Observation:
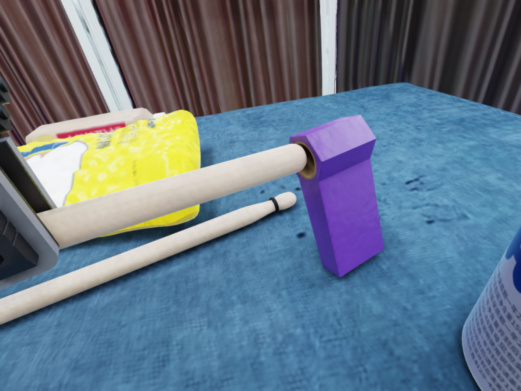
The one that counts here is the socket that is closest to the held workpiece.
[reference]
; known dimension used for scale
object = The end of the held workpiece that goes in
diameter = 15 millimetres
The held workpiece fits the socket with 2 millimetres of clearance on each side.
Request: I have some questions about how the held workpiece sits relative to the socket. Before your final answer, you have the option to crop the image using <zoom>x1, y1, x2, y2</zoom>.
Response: <zoom>220, 110, 350, 240</zoom>
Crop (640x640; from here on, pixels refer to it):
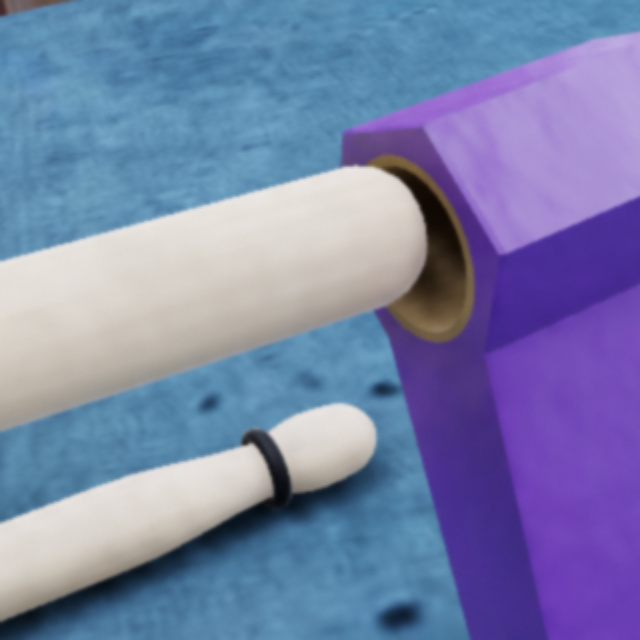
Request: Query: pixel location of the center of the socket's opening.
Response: (410, 250)
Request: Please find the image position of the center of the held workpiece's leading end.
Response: (402, 226)
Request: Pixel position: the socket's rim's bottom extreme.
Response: (442, 331)
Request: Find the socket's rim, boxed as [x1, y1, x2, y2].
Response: [358, 166, 466, 332]
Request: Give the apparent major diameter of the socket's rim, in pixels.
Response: 175 px
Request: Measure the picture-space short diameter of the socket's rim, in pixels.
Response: 93 px
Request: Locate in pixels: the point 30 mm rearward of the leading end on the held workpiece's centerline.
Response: (154, 299)
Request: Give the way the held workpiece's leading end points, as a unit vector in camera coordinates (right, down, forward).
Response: [0.87, -0.30, 0.40]
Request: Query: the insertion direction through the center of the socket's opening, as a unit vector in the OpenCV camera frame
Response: [0.86, -0.38, 0.35]
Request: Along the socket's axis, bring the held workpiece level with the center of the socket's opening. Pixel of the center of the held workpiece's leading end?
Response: (415, 220)
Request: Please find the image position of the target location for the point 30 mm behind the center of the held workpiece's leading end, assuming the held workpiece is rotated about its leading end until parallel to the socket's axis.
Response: (158, 325)
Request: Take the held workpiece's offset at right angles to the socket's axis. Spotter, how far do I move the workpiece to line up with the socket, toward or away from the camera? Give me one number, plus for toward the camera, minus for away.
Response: -3.1 mm
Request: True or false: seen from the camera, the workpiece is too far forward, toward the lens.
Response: True
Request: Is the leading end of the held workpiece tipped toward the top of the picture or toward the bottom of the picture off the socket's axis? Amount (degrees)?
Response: down, 5°
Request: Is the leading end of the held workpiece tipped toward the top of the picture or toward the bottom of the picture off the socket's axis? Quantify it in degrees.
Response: down, 5°
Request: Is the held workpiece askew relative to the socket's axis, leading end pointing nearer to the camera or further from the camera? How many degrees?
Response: further, 3°
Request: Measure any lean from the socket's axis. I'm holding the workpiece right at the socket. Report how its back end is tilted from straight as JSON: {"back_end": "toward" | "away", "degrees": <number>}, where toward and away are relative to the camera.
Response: {"back_end": "toward", "degrees": 3}
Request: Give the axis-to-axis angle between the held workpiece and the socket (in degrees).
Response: 5°
